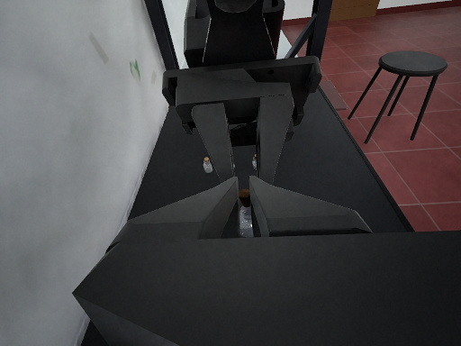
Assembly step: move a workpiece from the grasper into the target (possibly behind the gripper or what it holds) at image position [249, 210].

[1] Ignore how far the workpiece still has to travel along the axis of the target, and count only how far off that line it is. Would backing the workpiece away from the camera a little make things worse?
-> Yes
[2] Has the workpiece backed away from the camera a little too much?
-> Yes
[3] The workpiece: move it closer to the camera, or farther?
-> Closer
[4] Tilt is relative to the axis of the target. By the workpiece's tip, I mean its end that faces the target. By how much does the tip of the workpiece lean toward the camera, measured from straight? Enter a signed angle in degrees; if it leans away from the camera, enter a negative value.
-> 9.6°
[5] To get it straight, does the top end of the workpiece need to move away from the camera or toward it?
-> Toward
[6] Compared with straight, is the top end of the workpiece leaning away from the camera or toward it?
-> Away
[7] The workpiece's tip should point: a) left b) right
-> a
